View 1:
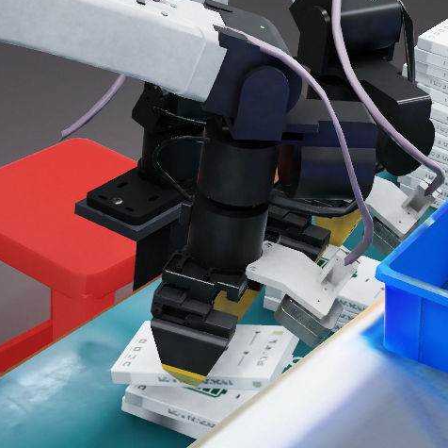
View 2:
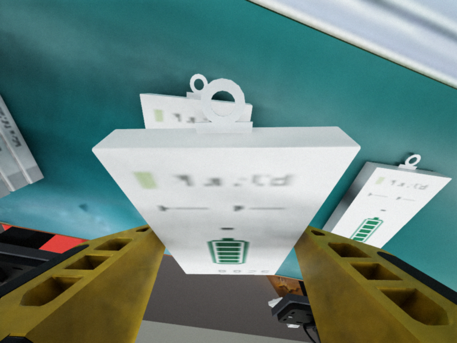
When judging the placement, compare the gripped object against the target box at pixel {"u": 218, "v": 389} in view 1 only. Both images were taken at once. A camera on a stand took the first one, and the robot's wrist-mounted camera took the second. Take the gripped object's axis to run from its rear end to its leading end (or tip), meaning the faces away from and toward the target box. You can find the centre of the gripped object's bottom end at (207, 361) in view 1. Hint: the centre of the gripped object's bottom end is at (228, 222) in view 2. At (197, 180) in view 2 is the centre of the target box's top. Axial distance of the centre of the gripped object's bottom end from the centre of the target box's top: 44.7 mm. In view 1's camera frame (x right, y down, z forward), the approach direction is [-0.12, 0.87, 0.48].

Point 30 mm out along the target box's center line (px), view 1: (221, 359)
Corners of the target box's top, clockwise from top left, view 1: (166, 343), (309, 390), (273, 440), (124, 389)
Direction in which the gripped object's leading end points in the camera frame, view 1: [0.11, 0.90, 0.43]
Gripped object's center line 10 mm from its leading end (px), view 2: (228, 238)
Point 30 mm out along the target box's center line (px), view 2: (189, 202)
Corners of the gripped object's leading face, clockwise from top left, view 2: (114, 128), (338, 125), (271, 258), (188, 257)
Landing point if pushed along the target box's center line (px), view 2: (229, 184)
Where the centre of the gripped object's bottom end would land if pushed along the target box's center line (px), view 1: (202, 407)
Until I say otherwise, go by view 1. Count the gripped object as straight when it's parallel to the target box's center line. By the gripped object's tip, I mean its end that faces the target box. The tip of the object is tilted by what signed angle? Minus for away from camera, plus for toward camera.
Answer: +4°
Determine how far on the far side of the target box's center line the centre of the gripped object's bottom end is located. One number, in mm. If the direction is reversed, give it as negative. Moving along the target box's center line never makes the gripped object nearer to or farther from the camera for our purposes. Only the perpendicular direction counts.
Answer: -26.7
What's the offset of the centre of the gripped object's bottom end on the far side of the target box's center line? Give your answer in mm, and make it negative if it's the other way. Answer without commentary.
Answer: -26.7
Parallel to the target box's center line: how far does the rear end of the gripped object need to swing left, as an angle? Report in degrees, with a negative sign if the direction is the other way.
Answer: -13
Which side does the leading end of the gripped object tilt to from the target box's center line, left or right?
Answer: Right
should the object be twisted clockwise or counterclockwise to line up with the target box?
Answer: clockwise
